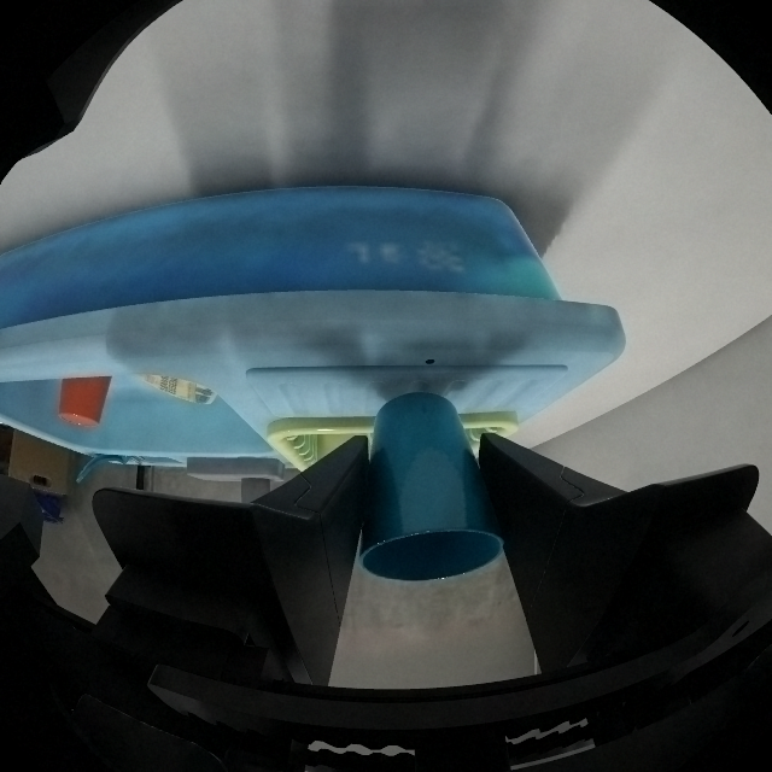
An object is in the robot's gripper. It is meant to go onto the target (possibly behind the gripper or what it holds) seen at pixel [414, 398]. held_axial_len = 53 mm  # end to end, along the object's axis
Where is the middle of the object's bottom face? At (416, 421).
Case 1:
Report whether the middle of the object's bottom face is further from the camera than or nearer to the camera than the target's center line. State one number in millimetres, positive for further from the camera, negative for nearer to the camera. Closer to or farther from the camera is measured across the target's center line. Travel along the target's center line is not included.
-9
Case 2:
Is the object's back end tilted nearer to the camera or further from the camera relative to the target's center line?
nearer
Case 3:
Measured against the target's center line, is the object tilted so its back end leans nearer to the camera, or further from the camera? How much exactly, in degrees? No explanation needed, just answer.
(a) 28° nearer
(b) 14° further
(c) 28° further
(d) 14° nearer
a
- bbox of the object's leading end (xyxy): [374, 390, 458, 447]
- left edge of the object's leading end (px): (374, 426)
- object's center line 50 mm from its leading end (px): (431, 550)
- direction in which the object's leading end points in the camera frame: [-0.03, -0.66, 0.75]
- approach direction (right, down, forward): [-0.07, -0.93, 0.35]
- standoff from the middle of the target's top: 12 mm
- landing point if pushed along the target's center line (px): (413, 391)
